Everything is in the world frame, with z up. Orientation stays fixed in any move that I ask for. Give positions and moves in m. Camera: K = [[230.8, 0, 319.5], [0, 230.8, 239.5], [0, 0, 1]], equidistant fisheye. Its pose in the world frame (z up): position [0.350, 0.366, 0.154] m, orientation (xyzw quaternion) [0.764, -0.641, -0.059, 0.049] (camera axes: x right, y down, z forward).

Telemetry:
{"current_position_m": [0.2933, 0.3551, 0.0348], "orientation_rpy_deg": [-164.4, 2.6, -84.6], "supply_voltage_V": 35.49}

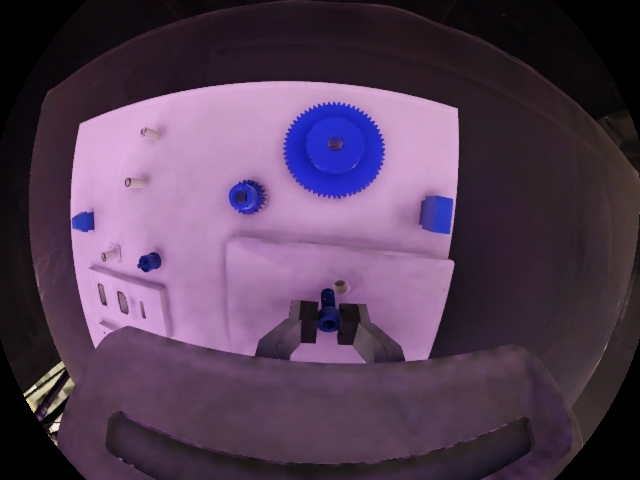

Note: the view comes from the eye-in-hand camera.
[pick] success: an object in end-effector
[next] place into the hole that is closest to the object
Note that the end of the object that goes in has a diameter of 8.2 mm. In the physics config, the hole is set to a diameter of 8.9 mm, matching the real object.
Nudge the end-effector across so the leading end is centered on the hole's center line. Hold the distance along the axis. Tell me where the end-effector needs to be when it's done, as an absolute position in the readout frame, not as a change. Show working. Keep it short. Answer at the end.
Now at [0.2933, 0.3551, 0.0348]
Move by [0.0048, -0.0073, 0.0000]
x: 0.2933 + 0.0048 = 0.2981
y: 0.3551 - 0.0073 = 0.3478
z: 0.0348 + 0.0000 = 0.0348
So: [0.2981, 0.3478, 0.0348]

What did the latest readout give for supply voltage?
35.49 V

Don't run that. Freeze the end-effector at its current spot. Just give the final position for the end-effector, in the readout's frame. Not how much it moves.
[0.2933, 0.3551, 0.0348]
